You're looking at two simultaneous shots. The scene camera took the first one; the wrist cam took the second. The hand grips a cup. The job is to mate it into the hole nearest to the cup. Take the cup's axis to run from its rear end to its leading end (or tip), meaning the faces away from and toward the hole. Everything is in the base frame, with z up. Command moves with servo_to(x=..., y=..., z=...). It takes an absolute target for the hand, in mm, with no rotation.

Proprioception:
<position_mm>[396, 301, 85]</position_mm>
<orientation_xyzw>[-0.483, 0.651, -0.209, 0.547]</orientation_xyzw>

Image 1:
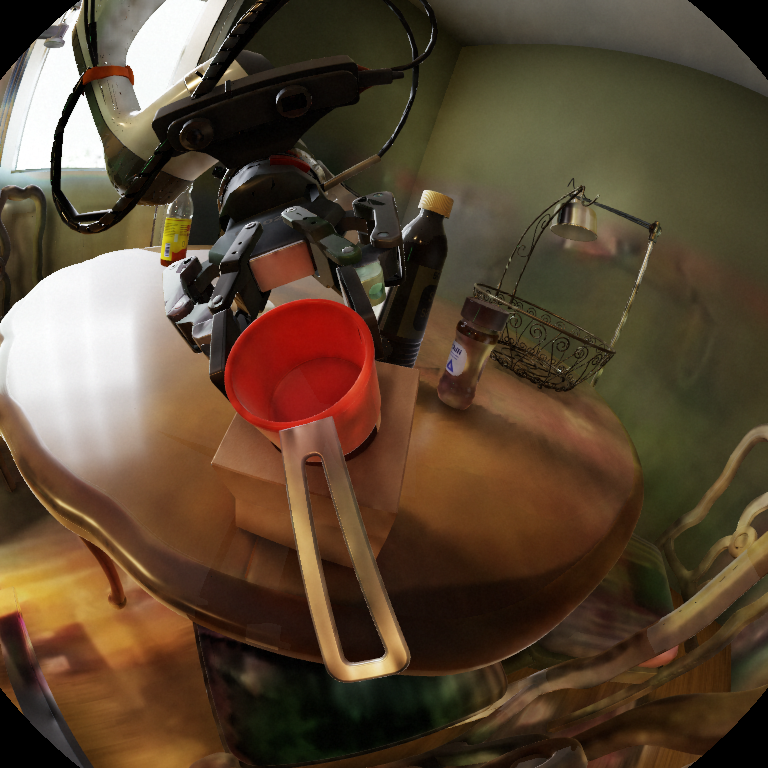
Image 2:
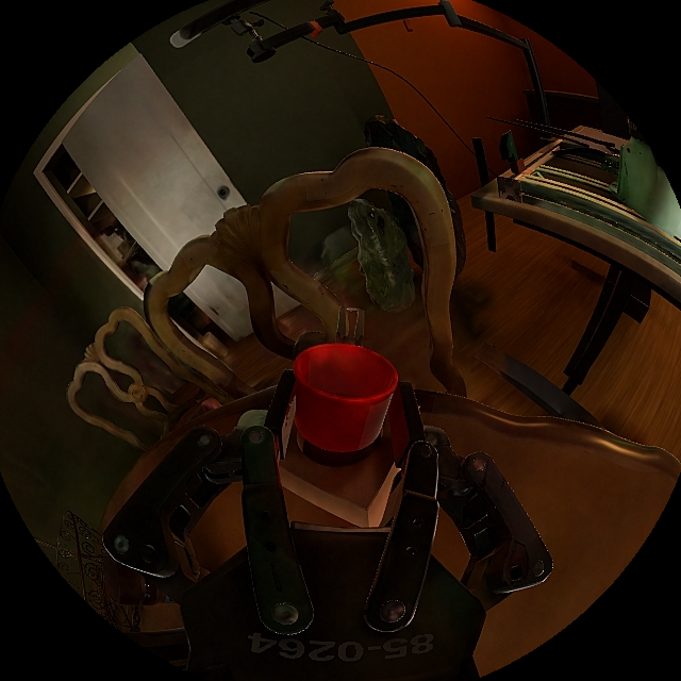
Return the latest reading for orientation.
[-0.483, 0.651, -0.209, 0.547]

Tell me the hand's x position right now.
396 mm

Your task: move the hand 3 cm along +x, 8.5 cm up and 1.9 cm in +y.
servo_to(x=426, y=320, z=170)
